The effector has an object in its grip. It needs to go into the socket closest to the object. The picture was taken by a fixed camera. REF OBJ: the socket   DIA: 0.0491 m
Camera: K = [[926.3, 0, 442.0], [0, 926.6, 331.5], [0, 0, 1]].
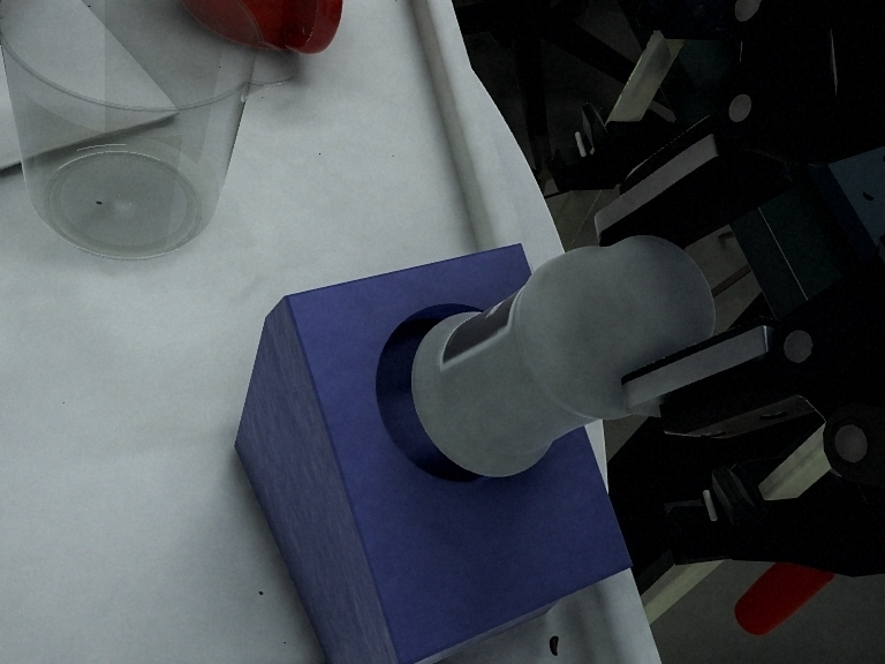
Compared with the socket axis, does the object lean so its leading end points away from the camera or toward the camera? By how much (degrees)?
Toward, 8.9°

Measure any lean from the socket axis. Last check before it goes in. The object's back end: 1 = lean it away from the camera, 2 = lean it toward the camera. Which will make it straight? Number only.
2

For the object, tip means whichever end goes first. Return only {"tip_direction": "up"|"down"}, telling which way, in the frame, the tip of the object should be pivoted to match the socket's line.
{"tip_direction": "up"}

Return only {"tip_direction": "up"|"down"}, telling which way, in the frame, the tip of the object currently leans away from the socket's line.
{"tip_direction": "down"}
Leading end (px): (483, 394)
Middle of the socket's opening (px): (461, 390)
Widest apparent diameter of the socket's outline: 182 px
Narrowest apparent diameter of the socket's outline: 161 px
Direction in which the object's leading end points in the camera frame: [-0.50, 0.34, 0.80]
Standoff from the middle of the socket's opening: 10 mm
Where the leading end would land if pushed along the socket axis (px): (468, 401)
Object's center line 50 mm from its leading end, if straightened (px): (586, 350)
